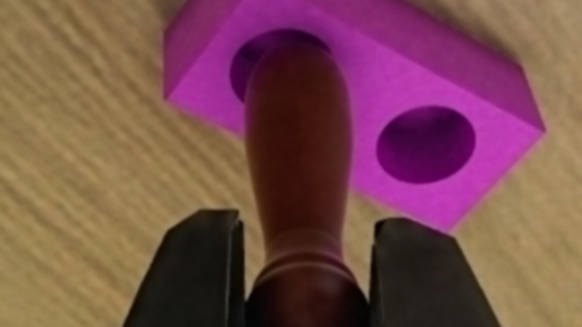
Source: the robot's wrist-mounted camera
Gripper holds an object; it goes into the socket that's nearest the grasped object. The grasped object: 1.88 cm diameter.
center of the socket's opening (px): (283, 73)
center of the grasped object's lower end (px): (296, 79)
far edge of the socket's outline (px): (289, 115)
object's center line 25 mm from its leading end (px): (300, 162)
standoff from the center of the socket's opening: 2 mm
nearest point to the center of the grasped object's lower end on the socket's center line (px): (284, 80)
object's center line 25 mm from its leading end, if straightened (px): (309, 169)
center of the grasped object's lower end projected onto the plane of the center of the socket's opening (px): (295, 73)
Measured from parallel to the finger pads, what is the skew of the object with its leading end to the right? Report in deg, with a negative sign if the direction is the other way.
-1
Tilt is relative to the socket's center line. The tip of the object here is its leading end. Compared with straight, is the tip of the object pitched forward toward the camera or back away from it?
The tip is pitched back away from the camera.
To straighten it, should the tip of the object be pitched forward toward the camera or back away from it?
The tip should be pitched forward toward the camera.
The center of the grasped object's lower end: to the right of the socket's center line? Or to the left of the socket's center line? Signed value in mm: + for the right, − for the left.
2
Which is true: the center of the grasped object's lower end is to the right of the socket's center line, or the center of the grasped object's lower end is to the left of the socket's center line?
right
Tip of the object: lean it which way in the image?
Left
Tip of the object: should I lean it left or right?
Left.
